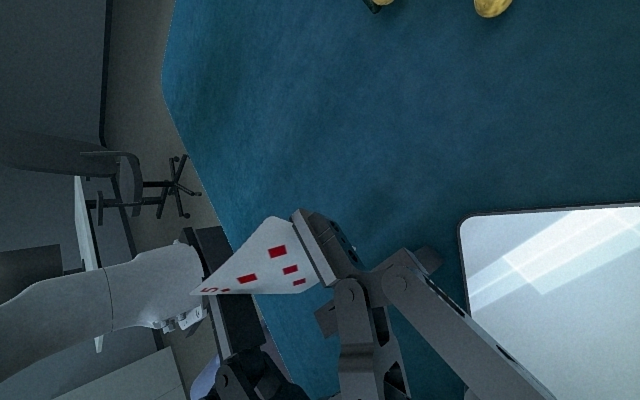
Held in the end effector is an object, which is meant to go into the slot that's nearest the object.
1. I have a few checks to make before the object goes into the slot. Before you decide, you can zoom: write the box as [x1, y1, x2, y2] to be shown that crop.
[180, 160, 420, 400]
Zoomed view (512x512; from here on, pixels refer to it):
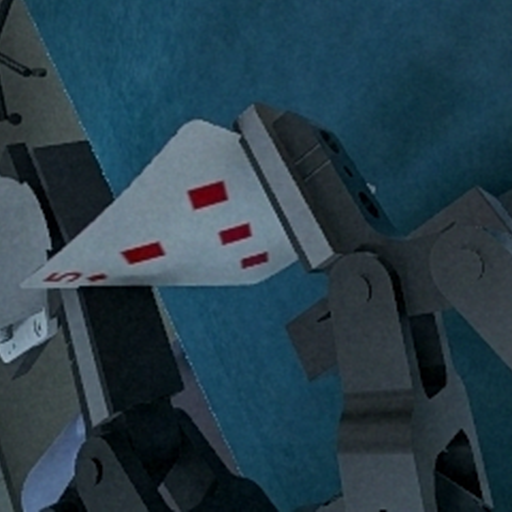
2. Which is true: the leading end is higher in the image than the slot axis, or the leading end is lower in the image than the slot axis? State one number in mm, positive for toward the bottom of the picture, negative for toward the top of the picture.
-8.6
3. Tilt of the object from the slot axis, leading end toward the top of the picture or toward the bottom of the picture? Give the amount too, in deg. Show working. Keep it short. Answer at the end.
Leading end at (315, 241)
50 mm back along its center line: (218, 227)
If it were straight, that would be at (219, 226)
The difference has a component of 1.4 px toward the bottom of the picture
At about 4.12 px/mm, that's 1.4 / 4.12 = 0.3 mm
Its rear end leans asin(0.3 / 50) = 0° that way
=> 0 deg
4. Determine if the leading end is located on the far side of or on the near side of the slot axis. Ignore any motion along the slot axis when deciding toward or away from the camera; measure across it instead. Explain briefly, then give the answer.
Leading end at (315, 241), slot at (386, 277)
Gap along the axis ≈ 6.9 mm
Pushed straight in, it lands at (325, 243)
Its miss has a component of 63.2 px to the far side
Scale that way ≈ 2.81 px/mm
Offset = 63.2 / 2.81 = 22.5 mm
=> Far side
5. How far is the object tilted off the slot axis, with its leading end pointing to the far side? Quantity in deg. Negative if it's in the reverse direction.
0
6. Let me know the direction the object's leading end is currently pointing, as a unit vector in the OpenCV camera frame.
[0.52, 0.31, 0.80]
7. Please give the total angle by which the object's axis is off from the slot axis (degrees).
1 deg
